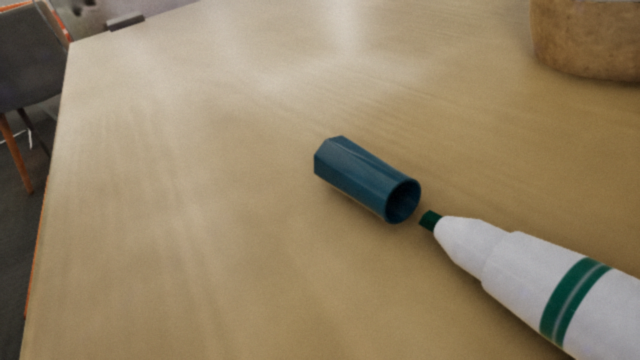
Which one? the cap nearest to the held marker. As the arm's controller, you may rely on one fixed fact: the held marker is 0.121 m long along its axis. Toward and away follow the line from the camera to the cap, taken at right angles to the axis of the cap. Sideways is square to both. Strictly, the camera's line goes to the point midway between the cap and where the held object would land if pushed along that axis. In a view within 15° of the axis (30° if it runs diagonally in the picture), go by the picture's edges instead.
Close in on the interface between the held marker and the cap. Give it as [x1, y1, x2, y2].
[350, 120, 530, 300]
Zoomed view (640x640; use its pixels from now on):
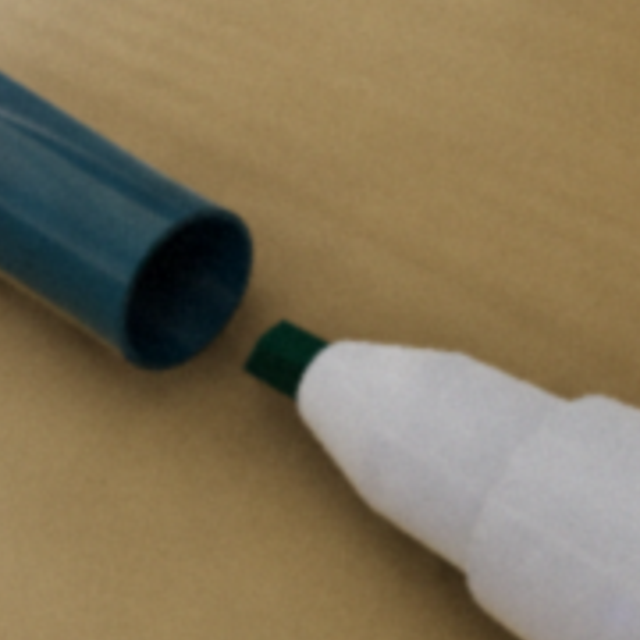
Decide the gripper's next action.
Tilt the held marker's tail end 2 degrees down in the image and 2 degrees farther from the camera, pivoting on its leading end. Then guide it straight in.
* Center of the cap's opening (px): (187, 291)
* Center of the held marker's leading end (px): (250, 346)
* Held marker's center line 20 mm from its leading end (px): (480, 477)
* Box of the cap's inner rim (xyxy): [125, 217, 246, 363]
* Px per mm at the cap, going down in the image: 12.7
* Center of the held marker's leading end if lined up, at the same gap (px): (245, 327)
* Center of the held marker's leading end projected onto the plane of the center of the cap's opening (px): (193, 309)
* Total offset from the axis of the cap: 2.2 mm
